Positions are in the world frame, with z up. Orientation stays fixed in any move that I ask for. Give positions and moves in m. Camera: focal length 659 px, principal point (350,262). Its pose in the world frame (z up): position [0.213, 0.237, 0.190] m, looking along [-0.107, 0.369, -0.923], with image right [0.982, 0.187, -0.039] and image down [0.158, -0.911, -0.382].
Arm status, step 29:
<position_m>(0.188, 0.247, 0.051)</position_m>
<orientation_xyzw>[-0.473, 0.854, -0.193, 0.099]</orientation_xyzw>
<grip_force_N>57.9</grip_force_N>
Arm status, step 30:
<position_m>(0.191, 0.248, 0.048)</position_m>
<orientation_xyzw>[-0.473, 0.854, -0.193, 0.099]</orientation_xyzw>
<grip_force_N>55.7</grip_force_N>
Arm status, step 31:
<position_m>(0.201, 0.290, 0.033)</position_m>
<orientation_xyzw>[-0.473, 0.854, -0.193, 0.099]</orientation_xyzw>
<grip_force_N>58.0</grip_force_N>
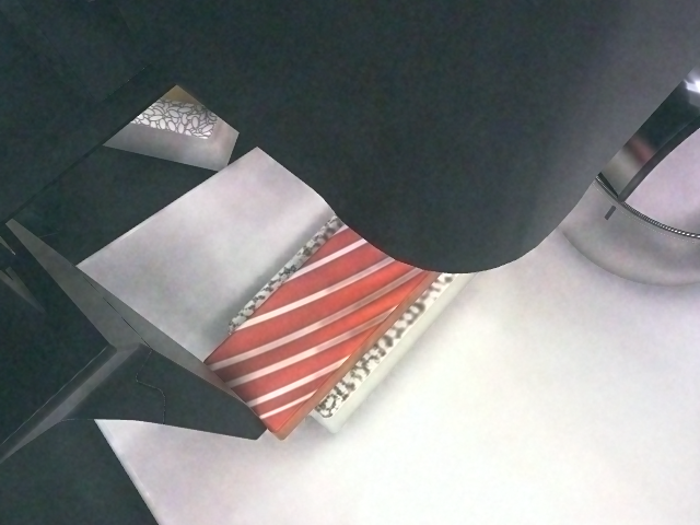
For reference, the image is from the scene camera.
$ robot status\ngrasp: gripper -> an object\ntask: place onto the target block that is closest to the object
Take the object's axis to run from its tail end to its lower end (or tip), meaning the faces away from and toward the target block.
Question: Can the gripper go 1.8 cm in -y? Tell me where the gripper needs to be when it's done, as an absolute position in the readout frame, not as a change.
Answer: (0.201, 0.272, 0.033)
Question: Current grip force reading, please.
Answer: 58.0 N
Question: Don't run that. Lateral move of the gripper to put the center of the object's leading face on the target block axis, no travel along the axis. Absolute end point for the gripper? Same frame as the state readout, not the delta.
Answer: (0.203, 0.299, 0.033)
